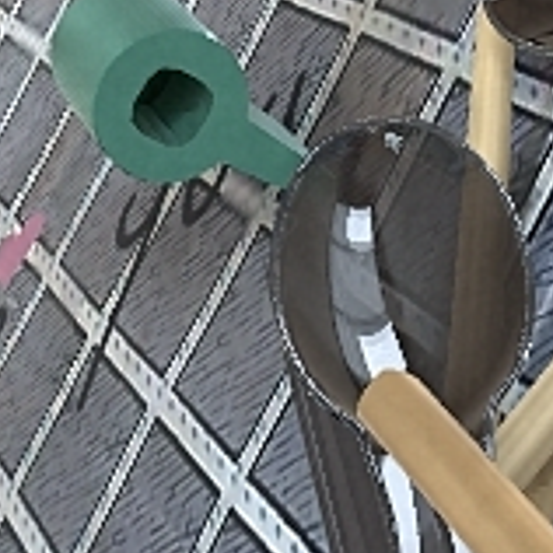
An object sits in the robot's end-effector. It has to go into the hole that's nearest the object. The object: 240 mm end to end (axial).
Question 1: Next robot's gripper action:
Tilt the object's rear end 3° to the left and 4° toward the top of the picture, pivoting on its leading end. Shift the object 5.5 mm to the right and 1.9 mm toward the bottom of the picture. Then slide it straight in.
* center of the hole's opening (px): [172, 107]
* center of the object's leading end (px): [386, 396]
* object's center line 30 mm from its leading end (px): [504, 531]
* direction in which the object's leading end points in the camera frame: [-0.43, -0.33, 0.84]
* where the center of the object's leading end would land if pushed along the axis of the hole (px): [140, 100]
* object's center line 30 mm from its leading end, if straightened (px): [488, 519]
